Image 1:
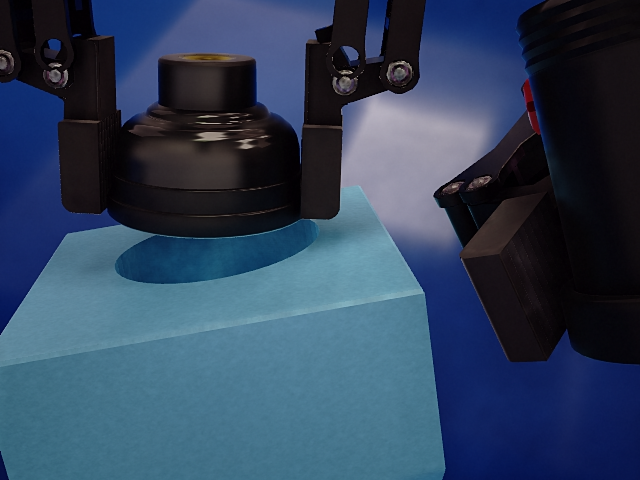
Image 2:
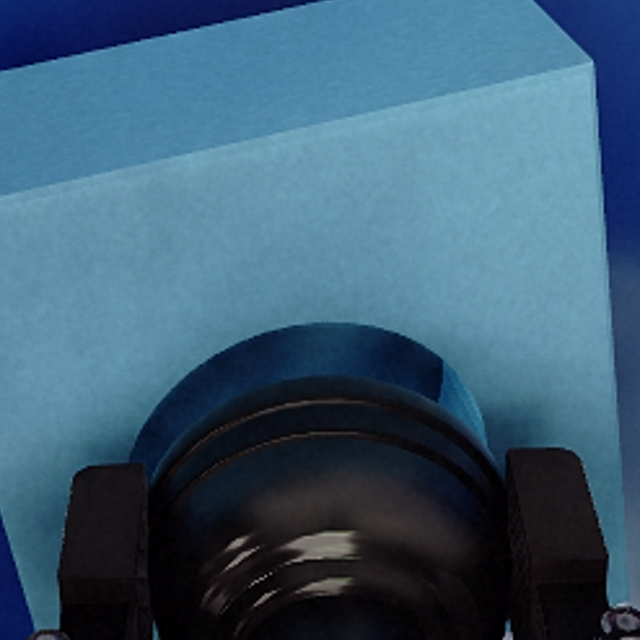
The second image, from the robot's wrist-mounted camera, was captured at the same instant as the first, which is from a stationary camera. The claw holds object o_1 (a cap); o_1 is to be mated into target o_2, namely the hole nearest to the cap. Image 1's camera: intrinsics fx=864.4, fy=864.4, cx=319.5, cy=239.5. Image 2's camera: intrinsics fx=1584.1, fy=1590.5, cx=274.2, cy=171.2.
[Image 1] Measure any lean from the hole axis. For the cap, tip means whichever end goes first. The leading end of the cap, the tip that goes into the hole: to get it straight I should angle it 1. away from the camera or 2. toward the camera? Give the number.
2
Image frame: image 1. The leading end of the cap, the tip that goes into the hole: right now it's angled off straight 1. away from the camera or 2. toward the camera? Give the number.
1
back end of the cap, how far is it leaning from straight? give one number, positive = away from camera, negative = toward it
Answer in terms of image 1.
-2°
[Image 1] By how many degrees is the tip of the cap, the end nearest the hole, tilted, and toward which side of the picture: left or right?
10° to the left
